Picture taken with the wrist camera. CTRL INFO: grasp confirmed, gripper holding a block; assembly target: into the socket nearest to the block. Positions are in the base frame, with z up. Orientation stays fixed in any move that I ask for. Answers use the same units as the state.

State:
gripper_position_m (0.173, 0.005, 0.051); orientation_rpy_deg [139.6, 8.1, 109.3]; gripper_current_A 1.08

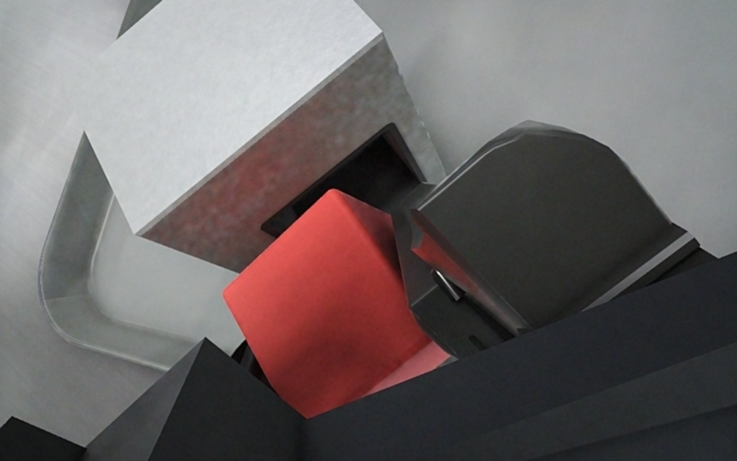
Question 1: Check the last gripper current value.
1.08 A
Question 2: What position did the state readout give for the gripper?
(0.173, 0.005, 0.051)
